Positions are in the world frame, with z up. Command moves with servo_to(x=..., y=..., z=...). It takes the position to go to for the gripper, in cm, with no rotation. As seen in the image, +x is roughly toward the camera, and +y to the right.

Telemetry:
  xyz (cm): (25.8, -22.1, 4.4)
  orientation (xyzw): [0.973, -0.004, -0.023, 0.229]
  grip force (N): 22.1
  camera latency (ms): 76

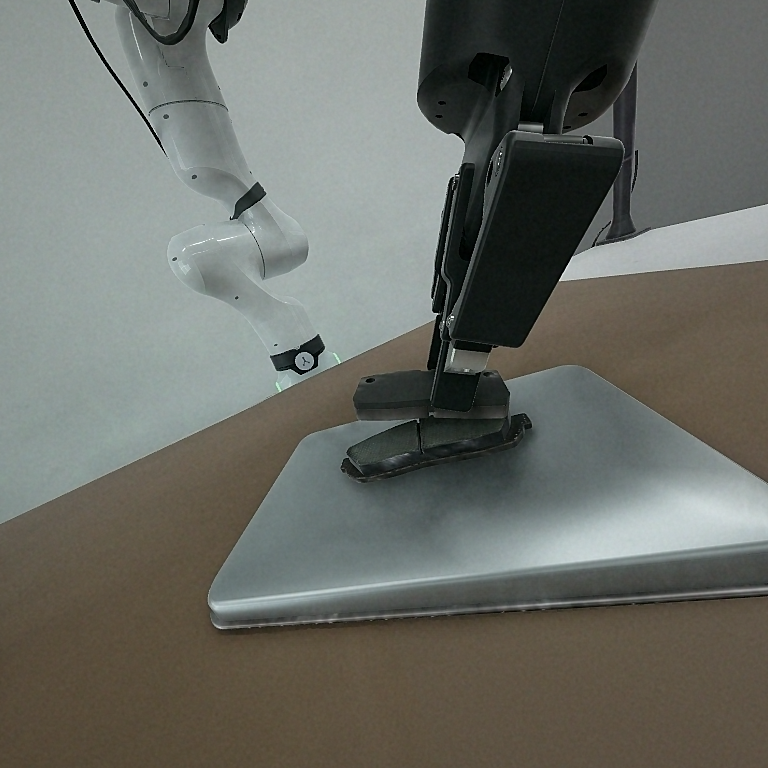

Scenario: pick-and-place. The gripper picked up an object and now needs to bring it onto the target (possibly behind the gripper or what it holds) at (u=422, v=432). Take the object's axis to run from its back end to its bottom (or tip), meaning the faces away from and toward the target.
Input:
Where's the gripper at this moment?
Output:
(25.8, -22.1, 4.4)

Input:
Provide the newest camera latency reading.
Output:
76 ms

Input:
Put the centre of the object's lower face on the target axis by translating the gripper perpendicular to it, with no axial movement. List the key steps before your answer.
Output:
Now at (25.8, -22.1, 4.4)
Move by (0.7, -0.7, 0.0)
x: 25.8 + 0.7 = 26.5
y: -22.1 - 0.7 = -22.8
z: 4.4 + 0.0 = 4.4
Answer: servo_to(x=26.5, y=-22.8, z=4.4)
